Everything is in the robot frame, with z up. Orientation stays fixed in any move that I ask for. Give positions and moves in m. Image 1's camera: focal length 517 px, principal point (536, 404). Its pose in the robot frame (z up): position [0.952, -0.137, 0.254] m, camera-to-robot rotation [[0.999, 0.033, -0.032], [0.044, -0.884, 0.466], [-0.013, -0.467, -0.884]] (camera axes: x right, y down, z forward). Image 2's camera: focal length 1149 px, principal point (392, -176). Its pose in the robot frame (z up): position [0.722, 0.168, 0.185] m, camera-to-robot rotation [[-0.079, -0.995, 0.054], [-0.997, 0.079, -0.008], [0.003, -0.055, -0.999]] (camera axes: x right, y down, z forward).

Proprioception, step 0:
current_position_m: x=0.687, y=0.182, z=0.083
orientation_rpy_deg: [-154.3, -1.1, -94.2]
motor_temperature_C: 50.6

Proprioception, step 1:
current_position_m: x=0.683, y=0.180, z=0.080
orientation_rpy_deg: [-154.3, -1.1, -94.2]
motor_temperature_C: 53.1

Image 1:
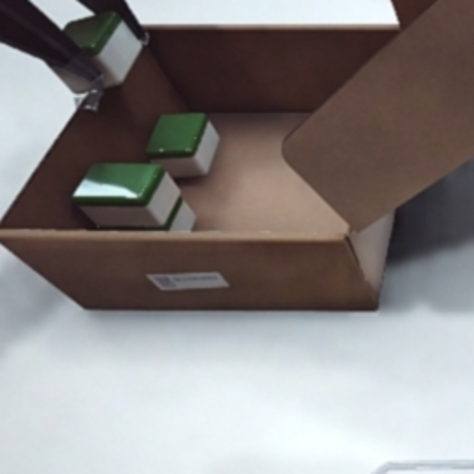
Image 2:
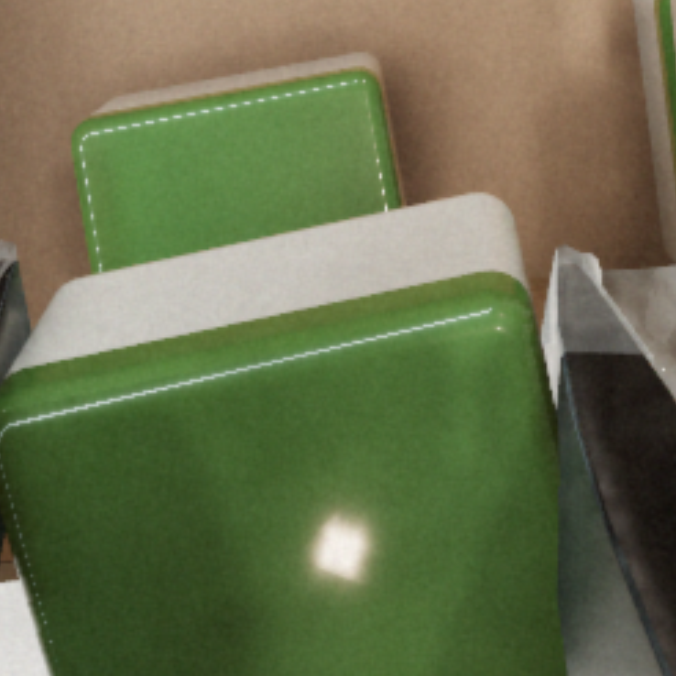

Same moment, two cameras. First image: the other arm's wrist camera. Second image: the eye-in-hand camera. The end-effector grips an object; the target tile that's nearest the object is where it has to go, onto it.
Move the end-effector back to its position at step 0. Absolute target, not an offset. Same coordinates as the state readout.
x=0.687, y=0.182, z=0.083
